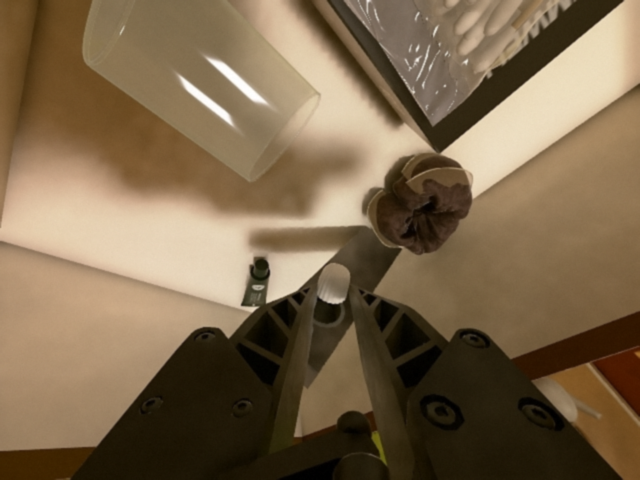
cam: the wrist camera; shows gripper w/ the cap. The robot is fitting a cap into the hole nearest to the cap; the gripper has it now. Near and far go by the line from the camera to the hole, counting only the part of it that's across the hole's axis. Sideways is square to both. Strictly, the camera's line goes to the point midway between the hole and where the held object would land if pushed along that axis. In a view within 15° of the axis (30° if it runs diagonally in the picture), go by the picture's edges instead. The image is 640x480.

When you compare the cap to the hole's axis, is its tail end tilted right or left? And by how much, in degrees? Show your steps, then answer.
Leading end at x=330, y=292
10 mm back along its center line: x=335, y=276
If it were straight, that would be at x=337, y=279
The difference has a component of 3.1 px left
At about 2.16 px/mm, that's 3.1 / 2.16 = 1.4 mm
Its tail end leans asin(1.4 / 10) = 8° that way, so its leading end points right
Answer: 8° left
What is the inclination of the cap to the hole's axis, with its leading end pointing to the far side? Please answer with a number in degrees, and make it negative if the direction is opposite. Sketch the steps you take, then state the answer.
If it were straight, the cap would be seen about 40° from end-on
It's seen about 51° from end-on
Its tail end leans 51 - 40 = 11° to the far side, so its leading end points to the near side
Answer: -11
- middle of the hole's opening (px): x=324, y=307
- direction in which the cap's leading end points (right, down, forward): [-0.21, 0.86, 0.47]
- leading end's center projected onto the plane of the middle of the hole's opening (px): x=323, y=306
